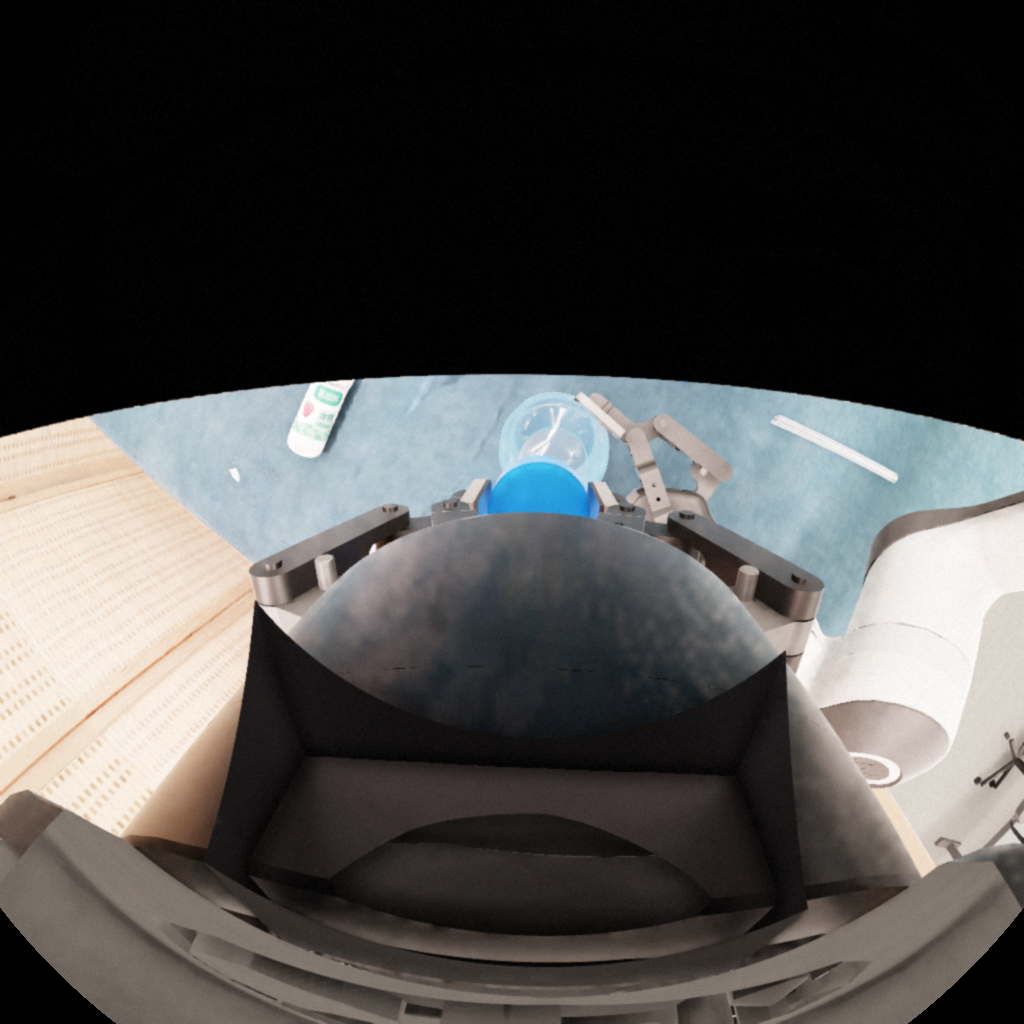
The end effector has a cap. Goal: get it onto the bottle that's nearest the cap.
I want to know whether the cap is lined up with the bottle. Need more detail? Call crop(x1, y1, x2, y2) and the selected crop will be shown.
crop(470, 350, 690, 570)
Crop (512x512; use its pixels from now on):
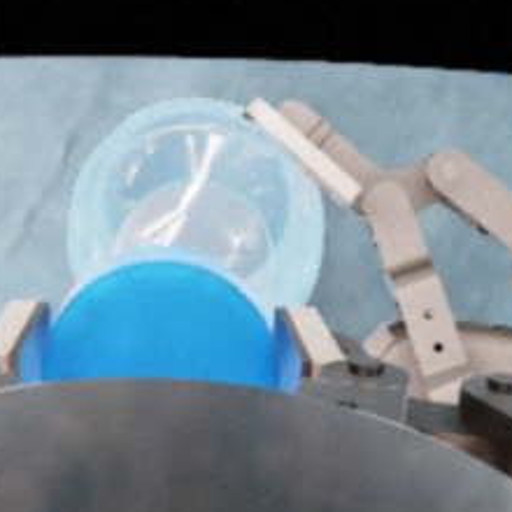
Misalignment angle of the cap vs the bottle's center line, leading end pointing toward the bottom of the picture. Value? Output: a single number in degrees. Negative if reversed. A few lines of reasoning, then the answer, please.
Leading end at (161,354)
10 mm back along its center line: (160,367)
If it were straight, that would be at (159,368)
The difference has a component of 0.3 px toward the top of the picture
At about 5.57 px/mm, that's 0.3 / 5.57 = 0.1 mm
Its tail end leans asin(0.1 / 10) = 1° that way, so its leading end points toward the bottom of the picture
Final answer: 1
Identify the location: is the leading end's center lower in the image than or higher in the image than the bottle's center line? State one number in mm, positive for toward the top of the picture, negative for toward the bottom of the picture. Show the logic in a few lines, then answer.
Leading end at (161,354), bottle at (193,267)
Gap along the axis ≈ 24.6 mm
Pushed straight on, it lands at (165,327)
Its miss has a component of 60.1 px toward the bottom of the picture
Scale that way ≈ 4.79 px/mm
Offset = 60.1 / 4.79 = 12.5 mm
Final answer: -12.5
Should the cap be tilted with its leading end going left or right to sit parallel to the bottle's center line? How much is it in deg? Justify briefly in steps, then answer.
Leading end at (161,354)
10 mm back along its center line: (160,367)
If it were straight, that would be at (159,368)
The difference has a component of 1.4 px right
At about 5.74 px/mm, that's 1.4 / 5.74 = 0.2 mm
Its tail end leans asin(0.2 / 10) = 1° that way, so its leading end points left
Final answer: 1 degree right
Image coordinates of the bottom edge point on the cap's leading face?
(159,459)
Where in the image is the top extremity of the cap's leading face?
(162,244)
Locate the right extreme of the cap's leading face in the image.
(272,356)
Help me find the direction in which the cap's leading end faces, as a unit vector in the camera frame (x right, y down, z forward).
[0.07, -0.25, 0.97]
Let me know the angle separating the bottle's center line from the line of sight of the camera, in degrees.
9
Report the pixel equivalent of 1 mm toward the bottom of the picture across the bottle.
4.8
